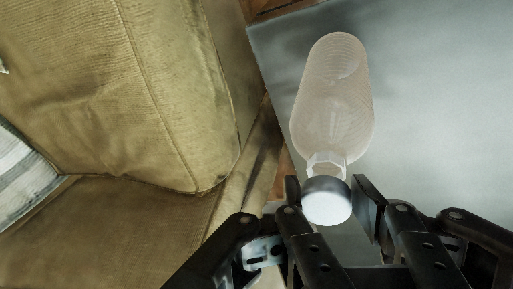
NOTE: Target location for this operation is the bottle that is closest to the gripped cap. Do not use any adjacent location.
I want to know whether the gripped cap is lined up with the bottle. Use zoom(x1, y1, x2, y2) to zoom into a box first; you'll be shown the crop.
zoom(270, 130, 370, 230)
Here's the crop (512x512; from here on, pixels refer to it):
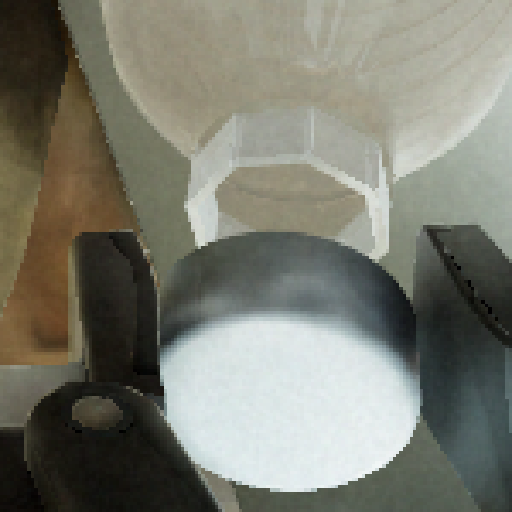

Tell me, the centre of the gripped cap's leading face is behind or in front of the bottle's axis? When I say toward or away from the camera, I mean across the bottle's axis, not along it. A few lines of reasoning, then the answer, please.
Leading end at (280, 324), bottle at (286, 227)
Gap along the axis ≈ 13.4 mm
Pushed straight on, it lands at (286, 244)
Its miss has a component of 16.9 px away from the viewer
Scale that way ≈ 5.94 px/mm
Offset = 16.9 / 5.94 = 2.8 mm
Final answer: Behind

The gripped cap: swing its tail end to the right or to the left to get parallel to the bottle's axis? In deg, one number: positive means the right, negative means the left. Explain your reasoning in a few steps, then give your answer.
Leading end at (280, 324)
10 mm back along its center line: (277, 388)
If it were straight, that would be at (276, 389)
The difference has a component of 1.5 px to the right
At about 9.28 px/mm, that's 1.5 / 9.28 = 0.2 mm
Its tail end leans asin(0.2 / 10) = 1° that way, so its leading end points to the left
Final answer: -1

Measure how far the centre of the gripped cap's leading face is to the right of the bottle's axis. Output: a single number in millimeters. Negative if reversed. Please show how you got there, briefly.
Leading end at (280, 324), bottle at (286, 227)
Gap along the axis ≈ 13.4 mm
Pushed straight on, it lands at (286, 244)
Its miss has a component of 1.9 px to the right
Scale that way ≈ 8.38 px/mm
Offset = 1.9 / 8.38 = 0.2 mm
Final answer: 0.2
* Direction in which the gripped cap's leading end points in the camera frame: [0.22, -0.59, 0.78]
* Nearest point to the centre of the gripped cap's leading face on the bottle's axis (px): (280, 306)
